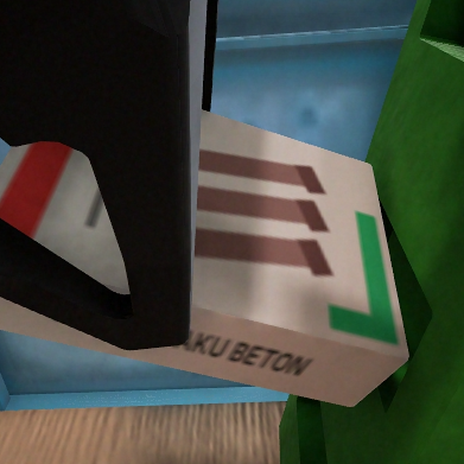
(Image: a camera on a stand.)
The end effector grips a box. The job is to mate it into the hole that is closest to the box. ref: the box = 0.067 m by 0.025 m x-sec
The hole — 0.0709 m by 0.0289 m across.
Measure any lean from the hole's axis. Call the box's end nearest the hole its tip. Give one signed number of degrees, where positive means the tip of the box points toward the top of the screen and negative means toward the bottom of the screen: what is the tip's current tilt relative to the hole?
-5
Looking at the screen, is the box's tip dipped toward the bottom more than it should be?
Yes
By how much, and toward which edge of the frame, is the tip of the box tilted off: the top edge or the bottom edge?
5° toward the bottom edge
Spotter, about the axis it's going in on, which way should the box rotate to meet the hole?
Counterclockwise
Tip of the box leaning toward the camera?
No
